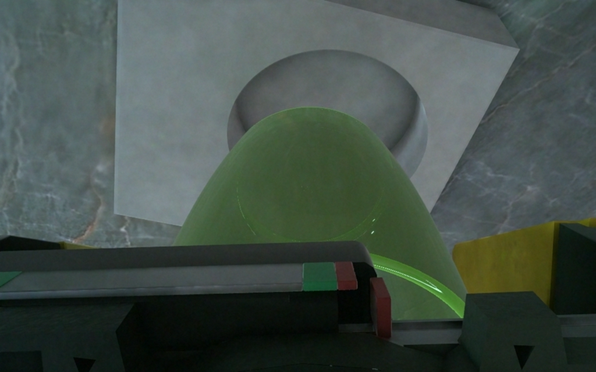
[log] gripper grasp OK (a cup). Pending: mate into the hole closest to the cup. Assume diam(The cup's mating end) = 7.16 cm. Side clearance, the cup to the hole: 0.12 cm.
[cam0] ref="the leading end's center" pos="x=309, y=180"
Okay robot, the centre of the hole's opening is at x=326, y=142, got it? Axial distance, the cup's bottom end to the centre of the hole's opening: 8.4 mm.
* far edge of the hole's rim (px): x=325, y=215
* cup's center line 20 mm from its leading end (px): x=309, y=212
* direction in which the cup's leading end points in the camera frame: [0.02, -0.54, 0.84]
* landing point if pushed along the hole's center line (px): x=310, y=167
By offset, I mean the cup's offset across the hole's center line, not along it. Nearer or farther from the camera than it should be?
farther
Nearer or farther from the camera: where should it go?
nearer
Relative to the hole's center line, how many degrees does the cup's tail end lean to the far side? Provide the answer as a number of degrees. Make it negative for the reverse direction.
-7.0
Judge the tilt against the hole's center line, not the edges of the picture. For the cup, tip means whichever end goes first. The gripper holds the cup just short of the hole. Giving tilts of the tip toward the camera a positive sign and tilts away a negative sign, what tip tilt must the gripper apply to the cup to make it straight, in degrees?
+7.0°
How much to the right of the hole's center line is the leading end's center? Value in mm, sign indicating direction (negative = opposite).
-6.3
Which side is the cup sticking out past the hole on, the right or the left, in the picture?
left
